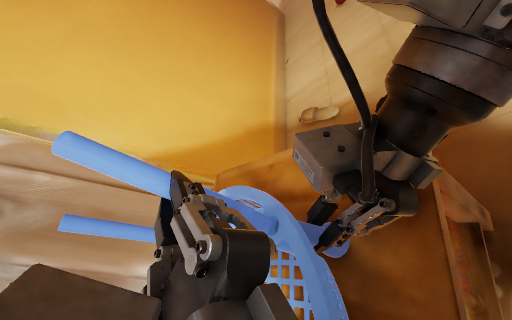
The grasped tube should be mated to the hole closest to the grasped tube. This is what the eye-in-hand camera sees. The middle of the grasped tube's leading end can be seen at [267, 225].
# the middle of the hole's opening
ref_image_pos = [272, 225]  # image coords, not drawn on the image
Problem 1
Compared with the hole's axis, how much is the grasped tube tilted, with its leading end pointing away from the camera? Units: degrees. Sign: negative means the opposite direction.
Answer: -18

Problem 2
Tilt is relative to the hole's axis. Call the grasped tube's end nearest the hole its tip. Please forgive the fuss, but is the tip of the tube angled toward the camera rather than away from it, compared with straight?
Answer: Yes

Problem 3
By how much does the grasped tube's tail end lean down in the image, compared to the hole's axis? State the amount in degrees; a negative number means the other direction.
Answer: -9

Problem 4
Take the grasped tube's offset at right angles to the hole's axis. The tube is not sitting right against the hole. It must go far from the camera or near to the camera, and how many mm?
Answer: Near to the camera, by 2 mm.

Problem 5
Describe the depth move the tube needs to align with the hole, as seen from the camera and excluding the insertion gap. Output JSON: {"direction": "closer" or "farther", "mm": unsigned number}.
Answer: {"direction": "closer", "mm": 2}

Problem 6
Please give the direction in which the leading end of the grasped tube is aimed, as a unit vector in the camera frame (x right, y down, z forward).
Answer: [0.88, 0.42, 0.23]

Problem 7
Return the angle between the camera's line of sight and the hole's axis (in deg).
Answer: 49 degrees

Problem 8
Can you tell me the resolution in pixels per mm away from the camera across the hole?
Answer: 0.7

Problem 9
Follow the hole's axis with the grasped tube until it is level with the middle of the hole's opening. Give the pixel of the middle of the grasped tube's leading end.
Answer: [270, 226]
